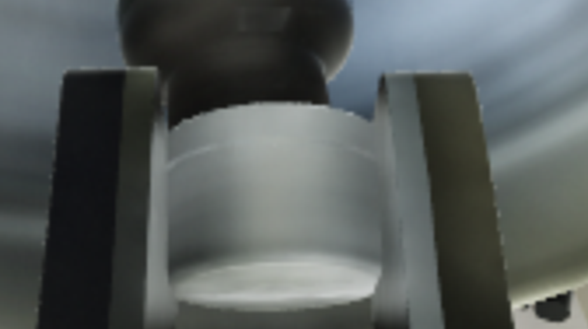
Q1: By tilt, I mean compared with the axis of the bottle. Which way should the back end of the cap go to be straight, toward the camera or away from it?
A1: Toward the camera, by 5°.
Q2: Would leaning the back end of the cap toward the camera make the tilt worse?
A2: No
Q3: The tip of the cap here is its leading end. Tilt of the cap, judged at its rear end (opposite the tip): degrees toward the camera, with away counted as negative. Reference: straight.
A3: -5°
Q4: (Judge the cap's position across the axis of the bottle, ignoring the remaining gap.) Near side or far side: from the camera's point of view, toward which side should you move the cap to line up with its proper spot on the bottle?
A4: Far side
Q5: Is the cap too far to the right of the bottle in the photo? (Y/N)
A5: Y
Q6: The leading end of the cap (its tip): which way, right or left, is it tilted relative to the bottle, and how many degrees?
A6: Right, 7°
